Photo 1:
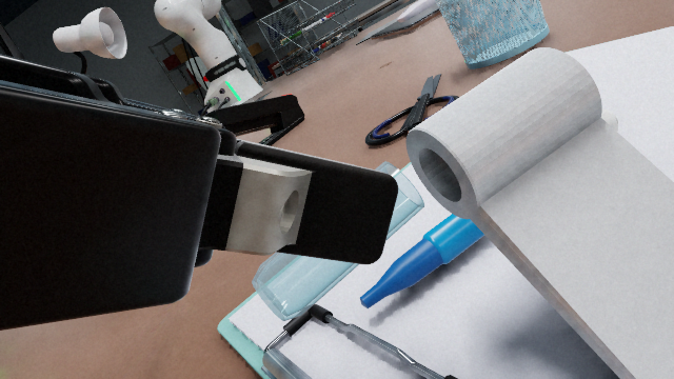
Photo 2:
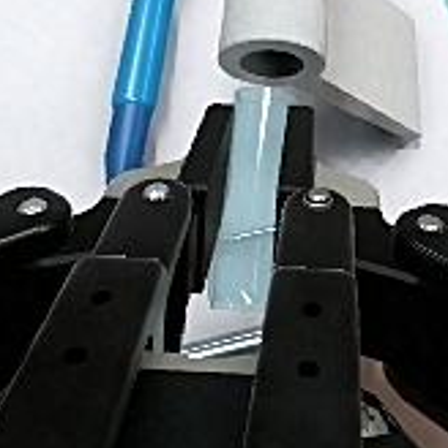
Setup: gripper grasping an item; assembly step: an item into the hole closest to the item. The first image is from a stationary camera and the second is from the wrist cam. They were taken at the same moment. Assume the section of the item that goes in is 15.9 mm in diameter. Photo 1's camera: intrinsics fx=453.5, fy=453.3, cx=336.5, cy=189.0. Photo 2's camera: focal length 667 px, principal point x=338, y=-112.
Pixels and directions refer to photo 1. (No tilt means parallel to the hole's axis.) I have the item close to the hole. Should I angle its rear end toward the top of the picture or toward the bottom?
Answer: Top
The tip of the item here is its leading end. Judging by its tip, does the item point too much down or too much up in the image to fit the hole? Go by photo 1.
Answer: up
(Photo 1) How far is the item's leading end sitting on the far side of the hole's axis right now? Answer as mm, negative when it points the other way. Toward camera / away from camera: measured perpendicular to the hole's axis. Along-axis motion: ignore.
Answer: -0.9
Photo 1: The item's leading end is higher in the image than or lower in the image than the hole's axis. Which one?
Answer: Higher
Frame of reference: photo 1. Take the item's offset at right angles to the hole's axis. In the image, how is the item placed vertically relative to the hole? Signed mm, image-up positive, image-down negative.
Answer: +3.3 mm
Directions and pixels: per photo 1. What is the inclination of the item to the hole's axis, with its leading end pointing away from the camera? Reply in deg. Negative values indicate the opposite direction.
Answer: -5
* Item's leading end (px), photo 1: x=403, y=184
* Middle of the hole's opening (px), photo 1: x=439, y=175
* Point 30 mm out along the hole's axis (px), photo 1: x=347, y=239
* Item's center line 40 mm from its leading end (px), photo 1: x=284, y=287
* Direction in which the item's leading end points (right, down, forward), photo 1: [0.76, -0.64, 0.11]
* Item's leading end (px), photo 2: x=266, y=95
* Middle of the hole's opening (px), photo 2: x=271, y=64
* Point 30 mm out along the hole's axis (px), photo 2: x=261, y=185
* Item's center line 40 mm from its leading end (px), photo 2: x=245, y=283
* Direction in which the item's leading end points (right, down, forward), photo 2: [0.06, -0.84, 0.54]
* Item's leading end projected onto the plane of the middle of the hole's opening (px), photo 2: x=269, y=58
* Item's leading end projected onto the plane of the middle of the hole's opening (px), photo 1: x=433, y=164
